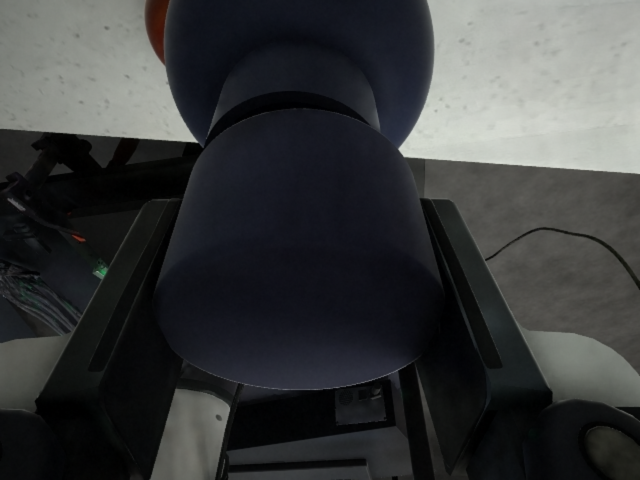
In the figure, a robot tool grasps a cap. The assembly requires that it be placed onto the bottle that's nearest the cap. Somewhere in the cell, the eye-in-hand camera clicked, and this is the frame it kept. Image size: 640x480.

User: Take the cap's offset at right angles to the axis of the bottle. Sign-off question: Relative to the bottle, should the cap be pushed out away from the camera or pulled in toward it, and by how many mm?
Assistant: In toward the camera, 1.6 mm

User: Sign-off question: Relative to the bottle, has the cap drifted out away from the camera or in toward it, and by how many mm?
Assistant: Out away from the camera, 1.6 mm

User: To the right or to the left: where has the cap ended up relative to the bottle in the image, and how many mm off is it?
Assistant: To the right, 1.9 mm
